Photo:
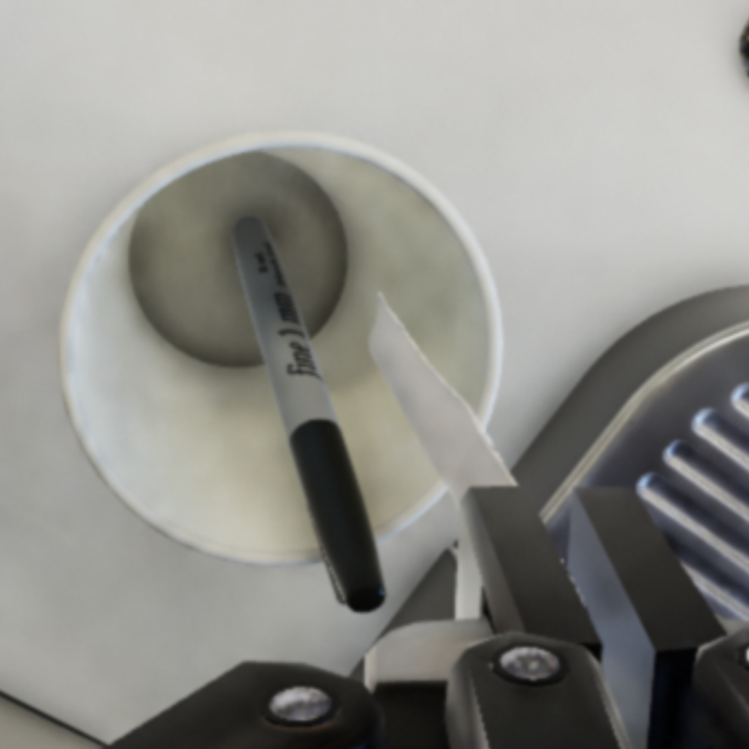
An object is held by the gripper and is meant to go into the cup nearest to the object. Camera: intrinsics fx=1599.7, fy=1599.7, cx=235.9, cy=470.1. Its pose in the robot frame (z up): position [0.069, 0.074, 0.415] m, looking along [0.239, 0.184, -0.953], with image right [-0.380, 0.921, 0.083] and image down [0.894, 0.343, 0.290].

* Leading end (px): [379, 329]
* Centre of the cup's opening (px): [283, 359]
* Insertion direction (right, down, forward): [-0.08, -0.29, 0.95]
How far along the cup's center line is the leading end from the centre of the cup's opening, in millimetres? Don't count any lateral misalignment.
Unclear from nearly end-on: probably 0 to 6 mm. A side view would settle it.
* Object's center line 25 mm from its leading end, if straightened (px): [402, 357]
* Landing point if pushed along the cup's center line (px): [379, 328]
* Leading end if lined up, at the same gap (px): [283, 360]
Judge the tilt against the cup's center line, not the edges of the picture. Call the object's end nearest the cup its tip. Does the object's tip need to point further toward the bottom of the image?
No
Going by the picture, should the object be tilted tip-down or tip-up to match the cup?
tip-up
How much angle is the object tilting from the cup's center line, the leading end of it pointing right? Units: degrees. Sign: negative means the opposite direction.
4
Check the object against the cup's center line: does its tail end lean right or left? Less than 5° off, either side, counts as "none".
none
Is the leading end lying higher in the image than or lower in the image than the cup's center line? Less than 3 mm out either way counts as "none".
Higher
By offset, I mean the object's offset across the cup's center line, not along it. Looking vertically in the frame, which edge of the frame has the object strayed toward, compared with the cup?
The top edge
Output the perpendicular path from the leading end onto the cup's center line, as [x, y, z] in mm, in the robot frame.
[12.8, -15.4, 0.0]
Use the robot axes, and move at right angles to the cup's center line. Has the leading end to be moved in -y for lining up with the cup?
Yes
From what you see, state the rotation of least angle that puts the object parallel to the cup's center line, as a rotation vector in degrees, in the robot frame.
[-4, 0, 0]
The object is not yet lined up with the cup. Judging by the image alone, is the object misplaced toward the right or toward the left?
Toward the right
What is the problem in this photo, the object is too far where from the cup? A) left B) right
B
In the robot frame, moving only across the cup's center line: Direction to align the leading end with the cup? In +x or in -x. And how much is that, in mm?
+x, 12.8 mm
